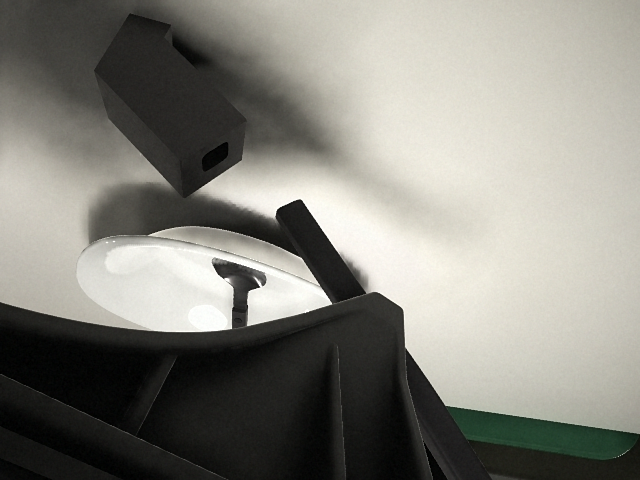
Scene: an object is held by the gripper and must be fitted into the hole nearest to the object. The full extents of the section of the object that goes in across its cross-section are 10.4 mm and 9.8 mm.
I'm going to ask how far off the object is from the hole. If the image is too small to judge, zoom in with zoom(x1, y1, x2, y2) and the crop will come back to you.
zoom(160, 100, 410, 350)
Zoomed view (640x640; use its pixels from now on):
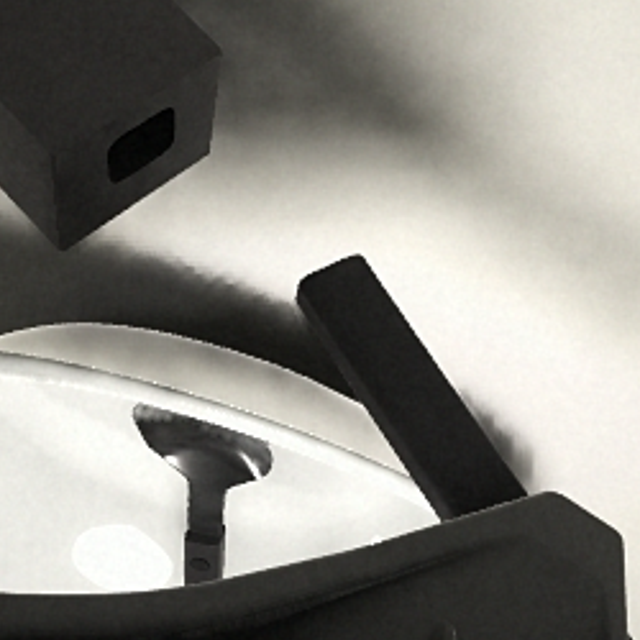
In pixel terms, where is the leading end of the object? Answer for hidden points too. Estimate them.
(325, 272)
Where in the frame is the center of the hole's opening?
(142, 146)
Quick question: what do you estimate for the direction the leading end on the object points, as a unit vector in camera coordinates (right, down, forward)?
[-0.55, -0.82, 0.17]
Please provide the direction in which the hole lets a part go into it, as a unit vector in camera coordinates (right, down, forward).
[-0.69, -0.71, 0.14]
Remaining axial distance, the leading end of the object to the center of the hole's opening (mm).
31 mm
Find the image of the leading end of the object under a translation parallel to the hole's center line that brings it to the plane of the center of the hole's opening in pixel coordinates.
(168, 112)
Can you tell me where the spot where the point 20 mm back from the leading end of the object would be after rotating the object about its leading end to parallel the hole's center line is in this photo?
(431, 379)
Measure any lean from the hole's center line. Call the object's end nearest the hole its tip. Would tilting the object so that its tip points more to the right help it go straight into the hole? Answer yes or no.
no
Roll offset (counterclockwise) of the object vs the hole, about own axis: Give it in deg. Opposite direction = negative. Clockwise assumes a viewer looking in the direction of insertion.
4
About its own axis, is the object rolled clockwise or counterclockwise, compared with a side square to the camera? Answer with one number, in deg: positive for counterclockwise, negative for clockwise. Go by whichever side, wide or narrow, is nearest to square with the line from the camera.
-19
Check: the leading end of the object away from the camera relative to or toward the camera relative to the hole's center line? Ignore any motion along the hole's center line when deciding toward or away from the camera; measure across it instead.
Toward
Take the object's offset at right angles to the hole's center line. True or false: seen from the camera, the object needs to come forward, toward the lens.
False
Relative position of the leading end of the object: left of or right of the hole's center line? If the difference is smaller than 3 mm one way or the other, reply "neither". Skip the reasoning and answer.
Right
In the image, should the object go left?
Yes
